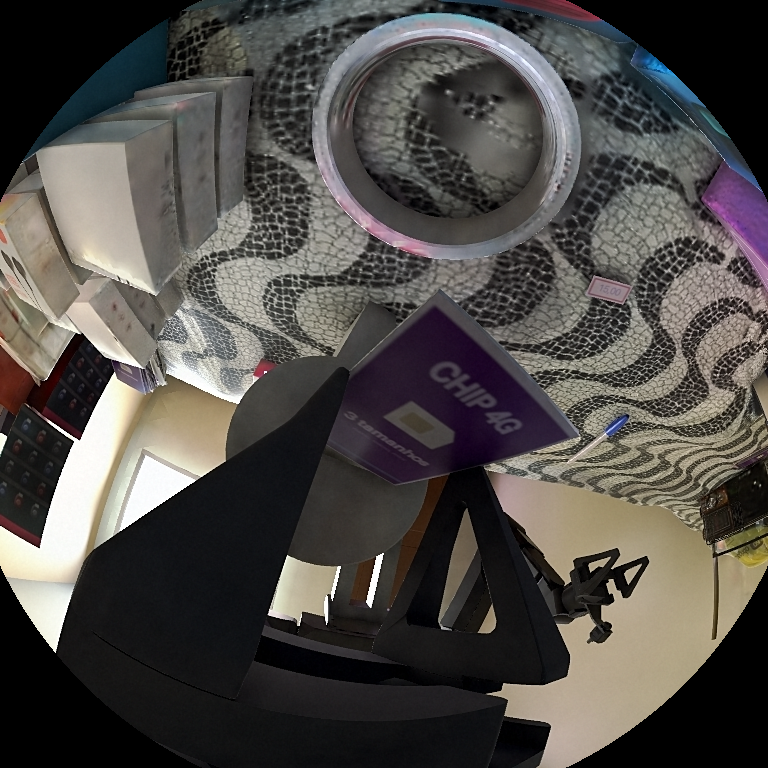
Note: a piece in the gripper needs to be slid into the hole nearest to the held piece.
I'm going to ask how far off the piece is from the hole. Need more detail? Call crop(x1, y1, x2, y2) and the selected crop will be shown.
crop(160, 240, 590, 670)
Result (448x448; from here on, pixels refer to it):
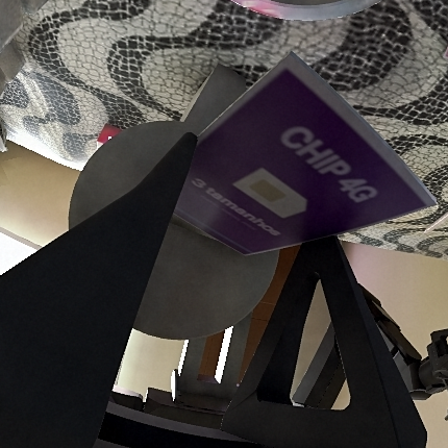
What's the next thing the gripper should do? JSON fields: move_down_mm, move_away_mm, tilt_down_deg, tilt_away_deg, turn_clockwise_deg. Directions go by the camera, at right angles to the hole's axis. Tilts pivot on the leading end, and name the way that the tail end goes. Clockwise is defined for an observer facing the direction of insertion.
{"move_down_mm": -2.2, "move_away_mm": -0.3, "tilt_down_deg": -1, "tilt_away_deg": -4, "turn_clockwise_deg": -10}
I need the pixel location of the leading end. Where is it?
[196, 225]
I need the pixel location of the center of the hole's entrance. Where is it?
[187, 224]
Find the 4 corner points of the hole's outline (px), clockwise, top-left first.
[128, 195], [242, 239], [240, 248], [124, 204]
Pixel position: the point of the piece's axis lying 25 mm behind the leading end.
[225, 213]
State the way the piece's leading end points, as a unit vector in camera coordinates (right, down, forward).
[-0.54, 0.38, 0.75]
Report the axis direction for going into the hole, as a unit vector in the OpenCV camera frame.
[-0.48, 0.38, 0.79]
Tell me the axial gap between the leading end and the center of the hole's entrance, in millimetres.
7.9
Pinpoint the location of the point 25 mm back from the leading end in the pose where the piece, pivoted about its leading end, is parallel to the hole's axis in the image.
[221, 213]
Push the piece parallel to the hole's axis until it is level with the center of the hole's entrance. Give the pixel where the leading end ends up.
[189, 228]
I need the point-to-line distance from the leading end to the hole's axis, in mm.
2.2
